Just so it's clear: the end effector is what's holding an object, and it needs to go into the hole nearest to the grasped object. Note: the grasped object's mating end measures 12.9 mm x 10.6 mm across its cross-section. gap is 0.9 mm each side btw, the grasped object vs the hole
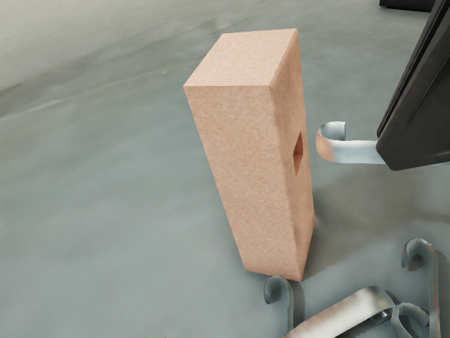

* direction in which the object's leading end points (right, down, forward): [-0.92, -0.07, 0.39]
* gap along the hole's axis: 0.0062 m
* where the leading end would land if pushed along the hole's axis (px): (299, 139)
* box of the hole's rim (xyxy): [292, 128, 303, 178]
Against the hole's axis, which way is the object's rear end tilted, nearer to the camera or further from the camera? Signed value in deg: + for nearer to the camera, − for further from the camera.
-1
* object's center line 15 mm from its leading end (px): (359, 142)
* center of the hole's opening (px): (298, 153)
